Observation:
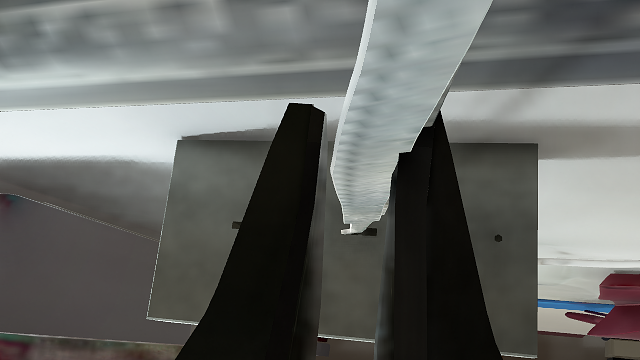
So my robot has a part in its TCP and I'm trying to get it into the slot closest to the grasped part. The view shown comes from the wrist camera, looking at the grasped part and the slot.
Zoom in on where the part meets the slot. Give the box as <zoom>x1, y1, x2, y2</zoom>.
<zoom>310, 190, 410, 290</zoom>
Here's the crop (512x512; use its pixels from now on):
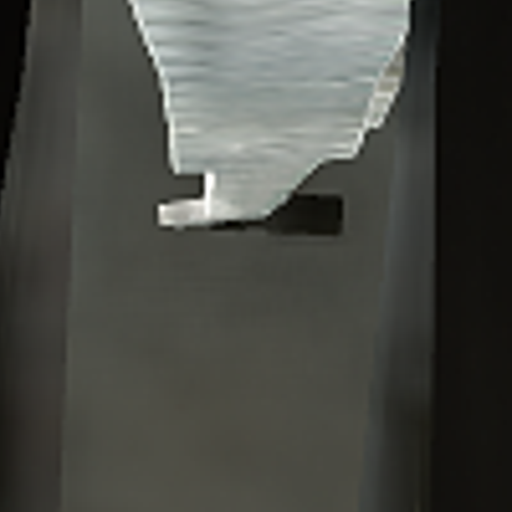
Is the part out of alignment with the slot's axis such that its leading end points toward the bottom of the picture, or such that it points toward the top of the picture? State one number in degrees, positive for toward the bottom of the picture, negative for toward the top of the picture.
-7
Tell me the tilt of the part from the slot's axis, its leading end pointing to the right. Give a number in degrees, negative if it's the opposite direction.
-12
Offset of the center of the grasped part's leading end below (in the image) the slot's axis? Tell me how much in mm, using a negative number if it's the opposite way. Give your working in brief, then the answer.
Leading end at (215, 213), slot at (275, 213)
Gap along the axis ≈ 6.3 mm
Pushed straight in, it lands at (235, 233)
Its miss has a component of 18.8 px toward the bottom of the picture
Scale that way ≈ 16.04 px/mm
Offset = 18.8 / 16.04 = 1.2 mm
Answer: +1.2
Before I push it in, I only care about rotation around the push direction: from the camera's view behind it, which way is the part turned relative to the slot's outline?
Counterclockwise
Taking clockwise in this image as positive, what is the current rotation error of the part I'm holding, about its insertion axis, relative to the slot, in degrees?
-11°
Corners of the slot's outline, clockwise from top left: (210, 189), (344, 196), (341, 236), (207, 229)
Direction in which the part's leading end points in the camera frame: [0.04, 0.18, 0.98]
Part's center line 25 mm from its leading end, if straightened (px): (120, 115)
